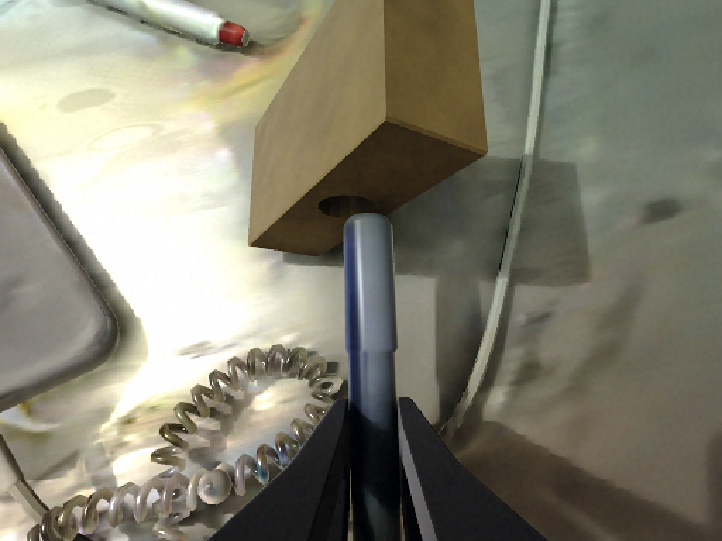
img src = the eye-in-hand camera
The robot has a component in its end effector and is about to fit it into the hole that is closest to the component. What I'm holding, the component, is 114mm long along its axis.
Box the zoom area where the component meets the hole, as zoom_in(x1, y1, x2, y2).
zoom_in(260, 140, 540, 420)
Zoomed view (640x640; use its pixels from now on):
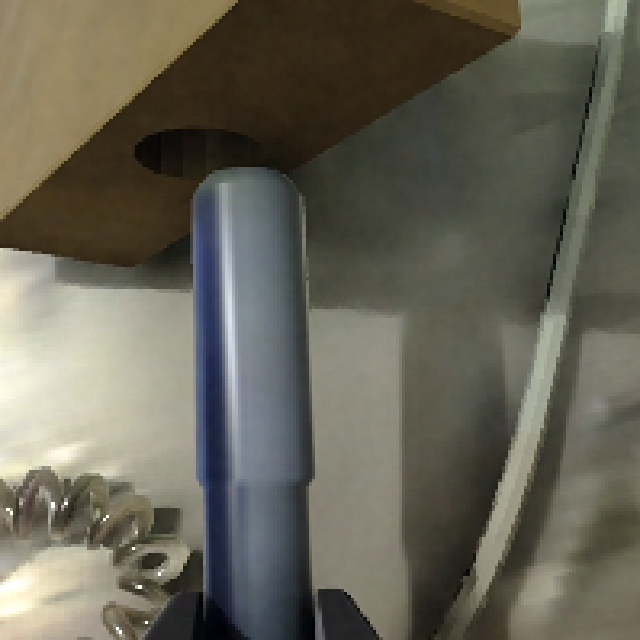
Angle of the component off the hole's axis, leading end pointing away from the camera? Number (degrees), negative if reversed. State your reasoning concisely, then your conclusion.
If it were straight, the component would be seen about 68° from end-on
It's seen about 72° from end-on
Its back end leans 72 - 68 = 4° farther from the camera, so its leading end points closer to the camera
Answer: -4
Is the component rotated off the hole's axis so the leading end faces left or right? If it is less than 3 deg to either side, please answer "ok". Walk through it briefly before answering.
Leading end at (246, 179)
30 mm back along its center line: (254, 438)
If it were straight, that would be at (250, 436)
The difference has a component of 4.8 px right
At about 9.09 px/mm, that's 4.8 / 9.09 = 0.5 mm
Its back end leans asin(0.5 / 30) = 1° that way, so its leading end points left
Answer: ok
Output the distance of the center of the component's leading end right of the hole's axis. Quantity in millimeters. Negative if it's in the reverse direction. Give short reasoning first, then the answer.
Leading end at (246, 179), hole at (199, 155)
Gap along the axis ≈ 2.5 mm
Pushed straight in, it lands at (246, 159)
Its miss has a component of 46.7 px right
Scale that way ≈ 8.56 px/mm
Offset = 46.7 / 8.56 = 5.5 mm
Answer: 5.5
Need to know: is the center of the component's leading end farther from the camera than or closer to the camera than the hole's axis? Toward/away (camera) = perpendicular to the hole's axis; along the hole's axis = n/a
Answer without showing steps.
farther
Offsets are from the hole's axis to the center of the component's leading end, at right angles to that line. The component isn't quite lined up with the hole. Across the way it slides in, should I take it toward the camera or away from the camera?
toward
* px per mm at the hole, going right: 8.6
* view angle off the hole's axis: 66 deg
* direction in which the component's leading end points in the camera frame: [-0.03, -0.98, 0.20]
